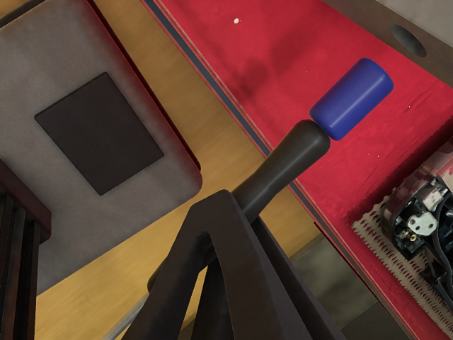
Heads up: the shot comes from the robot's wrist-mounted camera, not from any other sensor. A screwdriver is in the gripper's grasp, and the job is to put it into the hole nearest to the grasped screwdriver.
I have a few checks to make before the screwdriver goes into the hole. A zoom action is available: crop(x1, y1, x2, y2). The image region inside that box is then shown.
crop(240, 0, 440, 200)
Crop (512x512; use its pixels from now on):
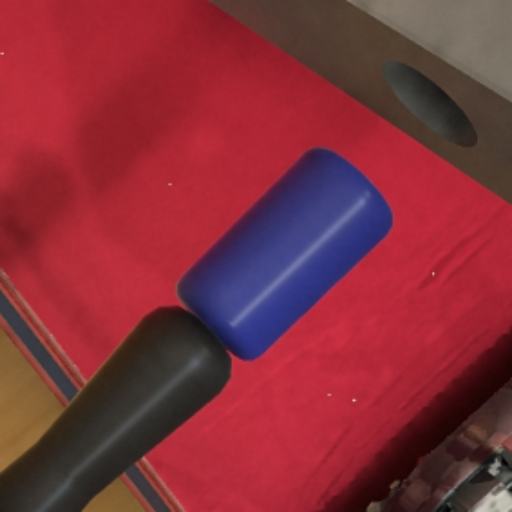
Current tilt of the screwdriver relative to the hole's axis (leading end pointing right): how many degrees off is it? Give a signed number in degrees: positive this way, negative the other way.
+0.9
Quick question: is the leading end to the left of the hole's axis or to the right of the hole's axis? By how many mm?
right, 0.3 mm
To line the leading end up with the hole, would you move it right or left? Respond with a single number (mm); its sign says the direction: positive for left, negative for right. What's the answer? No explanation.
+0.3
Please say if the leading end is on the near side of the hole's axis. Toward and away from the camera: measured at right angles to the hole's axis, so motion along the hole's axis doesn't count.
yes
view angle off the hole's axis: 73.8 degrees
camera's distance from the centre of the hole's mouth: 15.9 cm
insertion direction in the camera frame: [0.68, -0.72, -0.14]
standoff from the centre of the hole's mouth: 12.6 mm
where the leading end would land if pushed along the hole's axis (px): (437, 98)
